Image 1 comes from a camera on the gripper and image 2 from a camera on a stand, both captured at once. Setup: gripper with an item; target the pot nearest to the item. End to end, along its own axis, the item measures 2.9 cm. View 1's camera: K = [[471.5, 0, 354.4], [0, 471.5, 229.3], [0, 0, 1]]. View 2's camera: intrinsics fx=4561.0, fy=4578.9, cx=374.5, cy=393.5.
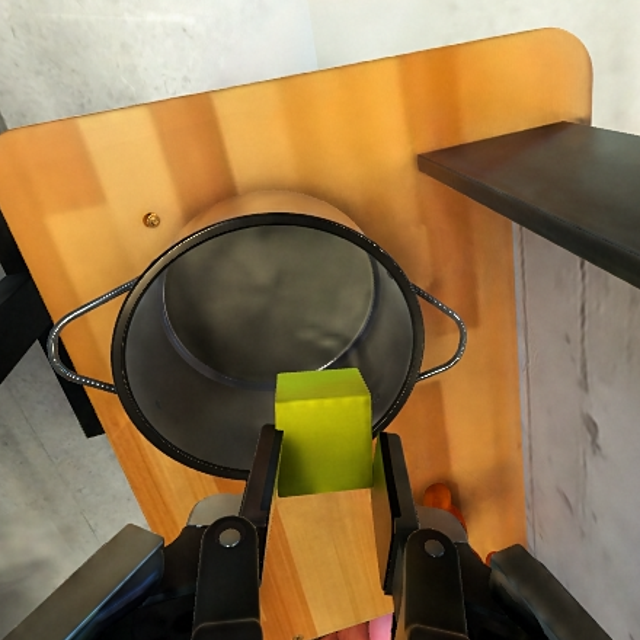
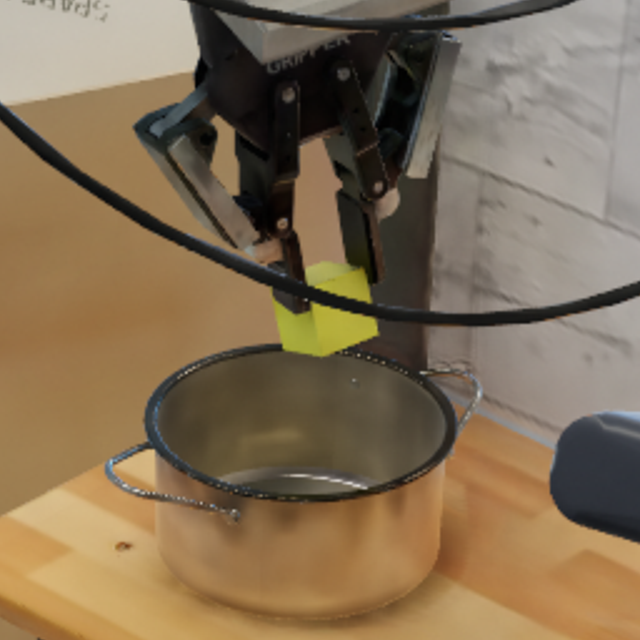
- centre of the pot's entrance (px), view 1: (277, 361)
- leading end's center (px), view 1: (319, 409)
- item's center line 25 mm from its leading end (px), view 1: (324, 439)
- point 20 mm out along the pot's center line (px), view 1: (279, 391)
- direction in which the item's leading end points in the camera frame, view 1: [-0.14, 0.00, 0.99]
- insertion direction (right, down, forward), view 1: [-0.19, -0.32, 0.93]
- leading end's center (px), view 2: (331, 342)
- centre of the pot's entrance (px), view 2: (301, 418)
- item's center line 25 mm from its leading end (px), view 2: (318, 284)
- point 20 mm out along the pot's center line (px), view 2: (302, 375)
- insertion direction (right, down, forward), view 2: [-0.03, 0.87, 0.49]
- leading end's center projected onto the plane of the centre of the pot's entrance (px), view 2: (328, 409)
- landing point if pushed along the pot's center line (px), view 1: (310, 359)
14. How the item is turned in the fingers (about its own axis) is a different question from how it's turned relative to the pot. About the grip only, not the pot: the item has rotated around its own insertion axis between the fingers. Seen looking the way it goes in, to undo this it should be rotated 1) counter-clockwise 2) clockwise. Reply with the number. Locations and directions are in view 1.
2
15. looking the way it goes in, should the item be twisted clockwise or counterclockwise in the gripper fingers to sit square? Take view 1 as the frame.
clockwise
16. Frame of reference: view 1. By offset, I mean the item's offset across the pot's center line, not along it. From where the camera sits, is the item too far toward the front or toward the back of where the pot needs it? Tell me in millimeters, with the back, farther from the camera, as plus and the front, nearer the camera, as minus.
+1.8 mm
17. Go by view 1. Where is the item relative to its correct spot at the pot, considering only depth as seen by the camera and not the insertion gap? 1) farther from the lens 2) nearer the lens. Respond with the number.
1
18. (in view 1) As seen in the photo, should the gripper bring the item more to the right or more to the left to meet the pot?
It should bring it more to the left.
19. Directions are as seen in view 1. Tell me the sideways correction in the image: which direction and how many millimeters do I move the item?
Left, 13.6 mm
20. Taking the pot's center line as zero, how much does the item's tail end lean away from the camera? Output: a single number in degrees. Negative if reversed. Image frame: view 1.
-19
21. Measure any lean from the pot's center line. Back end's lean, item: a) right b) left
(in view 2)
b
